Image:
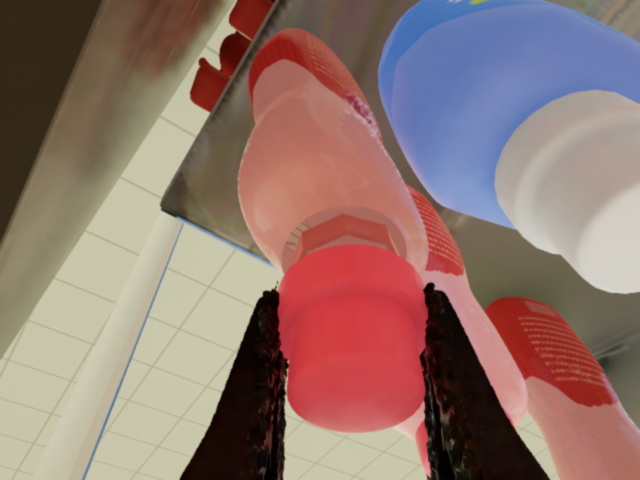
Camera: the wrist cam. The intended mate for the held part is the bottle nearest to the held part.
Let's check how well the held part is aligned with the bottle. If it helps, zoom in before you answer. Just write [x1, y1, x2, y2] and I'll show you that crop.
[180, 130, 510, 460]
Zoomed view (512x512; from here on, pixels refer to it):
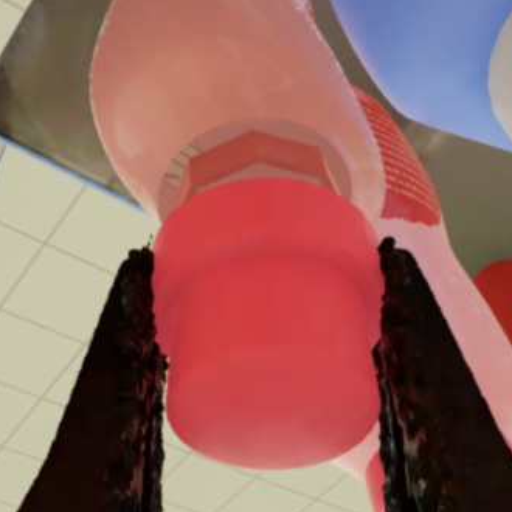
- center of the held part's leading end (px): (265, 268)
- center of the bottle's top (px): (260, 232)
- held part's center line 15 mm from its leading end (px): (269, 343)
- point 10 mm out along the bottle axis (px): (267, 271)
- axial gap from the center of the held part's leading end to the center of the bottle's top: 0.89 cm
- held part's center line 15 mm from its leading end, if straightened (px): (277, 338)
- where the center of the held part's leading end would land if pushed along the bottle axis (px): (258, 232)
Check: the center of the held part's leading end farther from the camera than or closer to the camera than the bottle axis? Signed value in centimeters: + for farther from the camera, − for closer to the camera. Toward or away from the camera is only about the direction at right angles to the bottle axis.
+0.01
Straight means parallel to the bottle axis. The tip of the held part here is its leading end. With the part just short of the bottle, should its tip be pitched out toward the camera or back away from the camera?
Back away from the camera
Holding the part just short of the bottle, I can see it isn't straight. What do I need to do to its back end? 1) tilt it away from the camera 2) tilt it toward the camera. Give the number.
2
